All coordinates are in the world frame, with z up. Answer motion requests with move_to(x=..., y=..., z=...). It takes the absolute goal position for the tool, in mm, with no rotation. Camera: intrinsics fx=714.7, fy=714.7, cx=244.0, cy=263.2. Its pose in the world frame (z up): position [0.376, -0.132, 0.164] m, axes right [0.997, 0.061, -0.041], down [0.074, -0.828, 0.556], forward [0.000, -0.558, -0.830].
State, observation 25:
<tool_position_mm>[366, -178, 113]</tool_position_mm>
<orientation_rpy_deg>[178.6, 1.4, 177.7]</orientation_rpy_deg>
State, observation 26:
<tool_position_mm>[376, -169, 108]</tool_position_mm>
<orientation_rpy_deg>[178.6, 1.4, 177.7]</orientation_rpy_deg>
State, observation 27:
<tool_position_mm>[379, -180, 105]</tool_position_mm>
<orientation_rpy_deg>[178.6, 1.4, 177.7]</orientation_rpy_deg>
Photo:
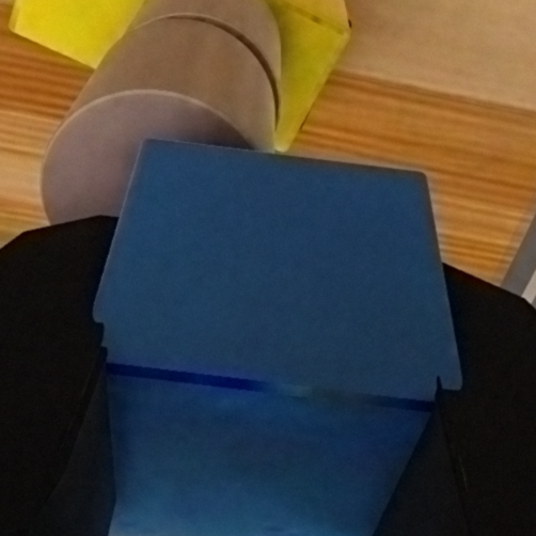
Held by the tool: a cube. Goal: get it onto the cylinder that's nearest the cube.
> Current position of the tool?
[379, -180, 105]

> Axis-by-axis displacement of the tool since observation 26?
[3, -11, -3]

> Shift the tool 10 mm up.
move_to(x=379, y=-180, z=115)
